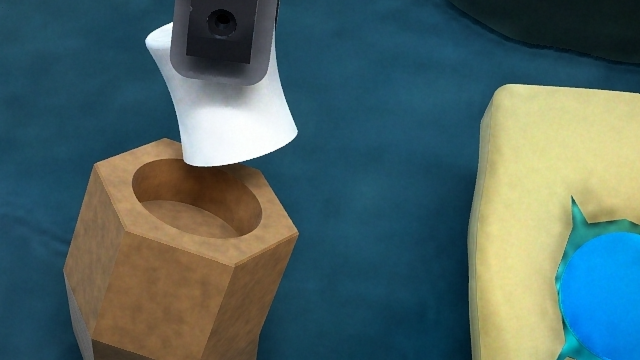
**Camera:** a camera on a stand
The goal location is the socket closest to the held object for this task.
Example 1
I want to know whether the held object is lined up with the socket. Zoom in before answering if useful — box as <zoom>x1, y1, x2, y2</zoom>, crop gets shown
<zoom>50, 30, 350, 330</zoom>
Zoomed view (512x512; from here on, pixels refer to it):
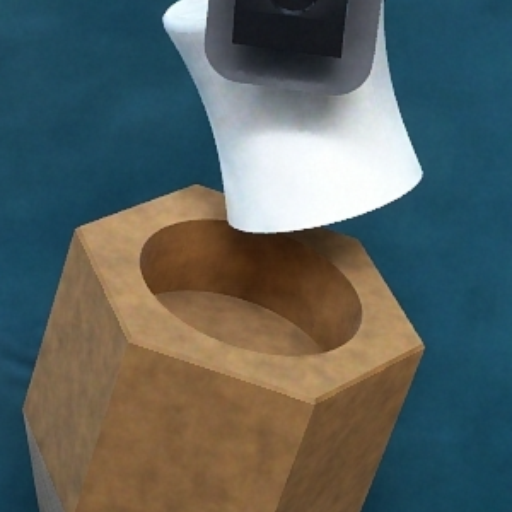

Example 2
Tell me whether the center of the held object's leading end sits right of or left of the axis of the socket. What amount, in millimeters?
Right, 5.4 mm

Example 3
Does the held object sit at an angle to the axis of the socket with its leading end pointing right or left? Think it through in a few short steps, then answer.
Leading end at [325, 195]
10 mm back along its center line: [307, 128]
If it were straight, that would be at [345, 136]
The difference has a component of 38.2 px left
At about 7.15 px/mm, that's 38.2 / 7.15 = 5.3 mm
Its tail end leans asin(5.3 / 10) = 32° that way, so its leading end points right
So: Right

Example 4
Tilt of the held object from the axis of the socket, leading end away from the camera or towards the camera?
Towards

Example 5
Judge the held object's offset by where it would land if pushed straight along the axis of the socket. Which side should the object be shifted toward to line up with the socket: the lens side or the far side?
the lens side

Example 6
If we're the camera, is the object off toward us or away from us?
away from us
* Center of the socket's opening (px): [252, 285]
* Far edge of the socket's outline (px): [272, 230]
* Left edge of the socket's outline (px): [142, 247]
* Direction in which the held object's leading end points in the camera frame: [0.22, 0.92, 0.31]
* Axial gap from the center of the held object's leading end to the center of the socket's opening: 8.8 mm
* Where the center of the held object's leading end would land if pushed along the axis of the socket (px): [307, 245]
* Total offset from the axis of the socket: 16.1 mm
